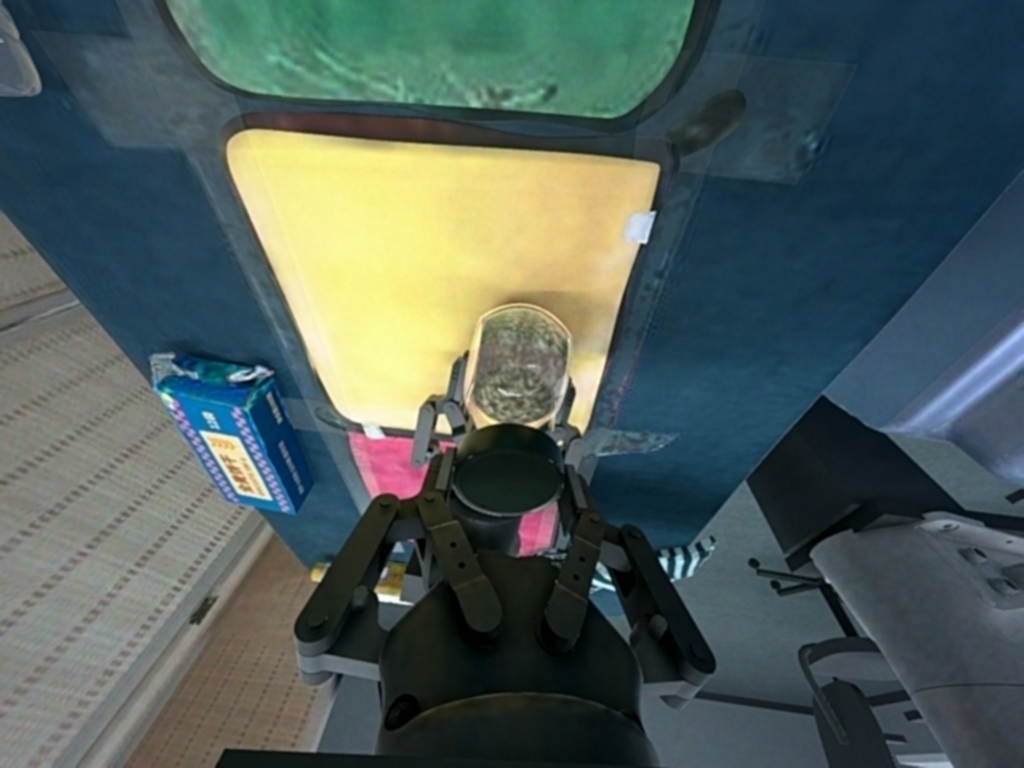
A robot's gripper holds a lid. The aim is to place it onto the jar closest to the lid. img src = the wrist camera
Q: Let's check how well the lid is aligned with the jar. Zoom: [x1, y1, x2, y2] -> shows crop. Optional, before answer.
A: [420, 350, 600, 530]
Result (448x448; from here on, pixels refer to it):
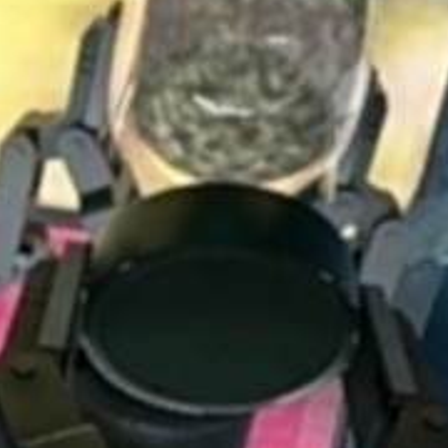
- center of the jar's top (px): (226, 147)
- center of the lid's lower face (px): (221, 275)
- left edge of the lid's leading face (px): (88, 264)
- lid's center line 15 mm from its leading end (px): (220, 326)
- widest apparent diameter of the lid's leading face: 265 px
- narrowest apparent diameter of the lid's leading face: 173 px
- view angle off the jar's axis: 44 degrees
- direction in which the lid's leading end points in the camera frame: [0.01, -0.60, 0.80]
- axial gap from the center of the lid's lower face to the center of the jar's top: 35.1 mm
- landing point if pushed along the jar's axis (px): (235, 172)
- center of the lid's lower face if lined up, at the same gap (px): (210, 249)

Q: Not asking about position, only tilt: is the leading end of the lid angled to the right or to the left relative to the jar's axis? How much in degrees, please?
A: left, 5 degrees

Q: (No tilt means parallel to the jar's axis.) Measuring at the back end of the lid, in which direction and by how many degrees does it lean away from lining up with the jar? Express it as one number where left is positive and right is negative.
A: -5°

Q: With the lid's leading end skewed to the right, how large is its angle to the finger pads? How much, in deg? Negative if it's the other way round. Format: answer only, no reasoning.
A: 0

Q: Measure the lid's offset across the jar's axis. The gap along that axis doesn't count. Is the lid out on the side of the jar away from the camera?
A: Yes

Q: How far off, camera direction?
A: 9.2 mm too far from the camera.

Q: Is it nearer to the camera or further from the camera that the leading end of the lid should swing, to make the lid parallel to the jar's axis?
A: nearer
